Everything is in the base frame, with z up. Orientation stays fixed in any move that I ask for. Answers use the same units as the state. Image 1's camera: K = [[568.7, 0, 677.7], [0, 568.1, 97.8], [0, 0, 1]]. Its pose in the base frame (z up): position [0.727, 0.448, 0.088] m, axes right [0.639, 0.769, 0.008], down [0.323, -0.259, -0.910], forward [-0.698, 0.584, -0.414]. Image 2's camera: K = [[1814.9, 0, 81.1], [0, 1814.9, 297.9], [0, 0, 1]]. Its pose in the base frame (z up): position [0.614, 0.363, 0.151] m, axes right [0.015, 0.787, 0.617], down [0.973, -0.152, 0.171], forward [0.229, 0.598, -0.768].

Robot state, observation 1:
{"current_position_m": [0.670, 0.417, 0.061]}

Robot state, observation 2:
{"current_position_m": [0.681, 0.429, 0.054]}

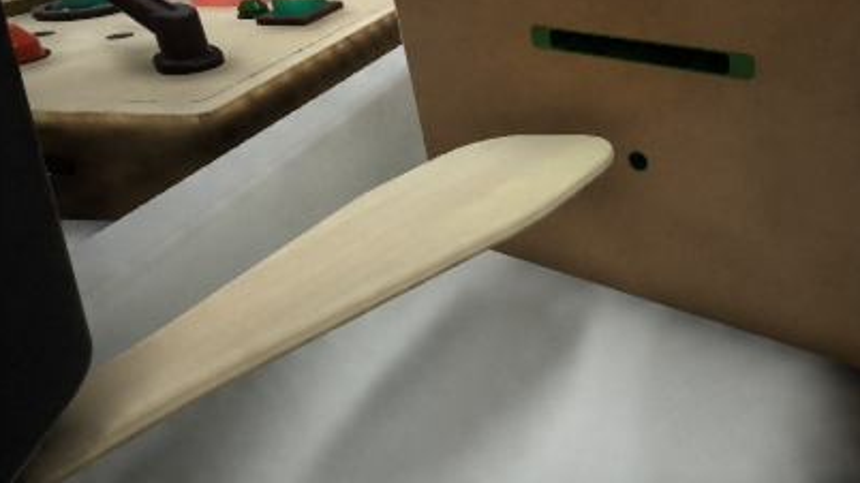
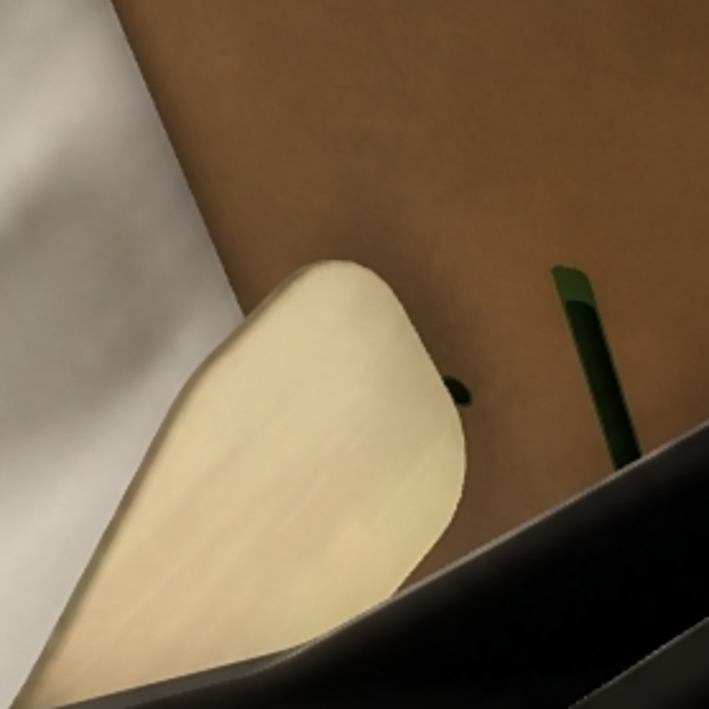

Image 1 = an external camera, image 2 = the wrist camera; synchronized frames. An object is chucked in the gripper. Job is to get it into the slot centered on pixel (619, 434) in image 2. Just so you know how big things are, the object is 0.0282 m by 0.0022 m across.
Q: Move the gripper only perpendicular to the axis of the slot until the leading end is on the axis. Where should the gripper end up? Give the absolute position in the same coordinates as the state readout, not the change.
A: [0.690, 0.434, 0.068]
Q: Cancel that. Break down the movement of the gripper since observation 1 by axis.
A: [0.011, 0.012, -0.007]
